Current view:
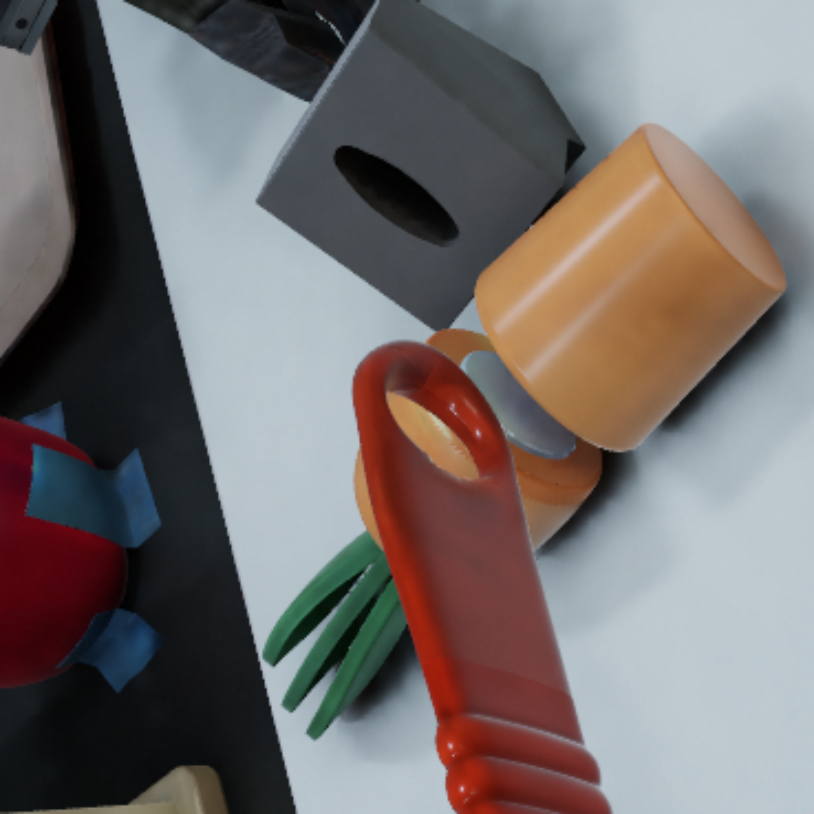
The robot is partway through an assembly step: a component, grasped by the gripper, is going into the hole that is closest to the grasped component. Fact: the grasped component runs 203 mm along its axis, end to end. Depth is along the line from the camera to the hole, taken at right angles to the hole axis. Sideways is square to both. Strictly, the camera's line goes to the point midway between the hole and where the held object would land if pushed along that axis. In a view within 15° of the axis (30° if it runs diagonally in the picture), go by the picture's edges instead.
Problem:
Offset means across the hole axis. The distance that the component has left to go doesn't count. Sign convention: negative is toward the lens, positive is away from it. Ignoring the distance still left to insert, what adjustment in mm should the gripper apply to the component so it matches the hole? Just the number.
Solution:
11.8
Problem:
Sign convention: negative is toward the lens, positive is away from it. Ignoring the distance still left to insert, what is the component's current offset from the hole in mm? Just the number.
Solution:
-11.8
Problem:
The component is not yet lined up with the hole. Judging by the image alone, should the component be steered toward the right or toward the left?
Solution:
Toward the left
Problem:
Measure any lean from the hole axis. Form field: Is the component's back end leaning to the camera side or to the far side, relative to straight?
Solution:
The back end leans 4.8° to the far side.
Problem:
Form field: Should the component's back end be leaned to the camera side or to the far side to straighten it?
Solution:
The back end should be leaned 4.8° to the camera side.
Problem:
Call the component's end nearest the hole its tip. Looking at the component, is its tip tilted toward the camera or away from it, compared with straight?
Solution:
toward
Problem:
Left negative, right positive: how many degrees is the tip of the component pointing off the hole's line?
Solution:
-20.7°
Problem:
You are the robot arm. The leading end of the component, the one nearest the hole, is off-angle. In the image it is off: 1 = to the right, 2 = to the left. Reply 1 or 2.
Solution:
2
